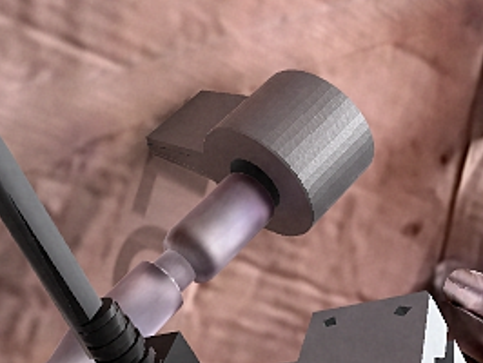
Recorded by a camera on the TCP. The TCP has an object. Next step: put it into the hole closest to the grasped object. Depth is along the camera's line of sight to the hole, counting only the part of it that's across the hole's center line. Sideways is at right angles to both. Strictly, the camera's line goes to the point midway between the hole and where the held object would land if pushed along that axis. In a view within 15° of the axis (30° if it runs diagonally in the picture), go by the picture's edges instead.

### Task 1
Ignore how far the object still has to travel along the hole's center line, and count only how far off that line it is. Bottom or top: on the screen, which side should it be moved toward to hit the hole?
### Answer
top
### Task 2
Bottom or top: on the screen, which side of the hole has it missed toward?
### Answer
bottom
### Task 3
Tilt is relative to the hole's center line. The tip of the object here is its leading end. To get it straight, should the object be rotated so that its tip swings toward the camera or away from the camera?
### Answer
Toward the camera
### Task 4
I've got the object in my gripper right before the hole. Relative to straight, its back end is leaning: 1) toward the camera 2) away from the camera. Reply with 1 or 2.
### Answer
1
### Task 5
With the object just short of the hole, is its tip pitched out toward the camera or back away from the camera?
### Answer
Back away from the camera
